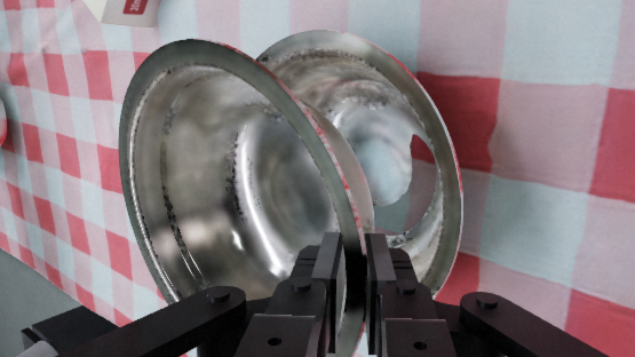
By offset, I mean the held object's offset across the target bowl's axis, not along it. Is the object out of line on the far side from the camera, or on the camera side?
On the far side from the camera, 5.9 mm.
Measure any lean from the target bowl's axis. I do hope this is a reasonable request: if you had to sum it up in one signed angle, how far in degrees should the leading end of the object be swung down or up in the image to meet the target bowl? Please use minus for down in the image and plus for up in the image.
-3°
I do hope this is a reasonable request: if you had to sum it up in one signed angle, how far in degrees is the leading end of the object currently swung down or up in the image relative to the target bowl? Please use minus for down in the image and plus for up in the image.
+3°
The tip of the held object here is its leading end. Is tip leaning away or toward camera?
toward
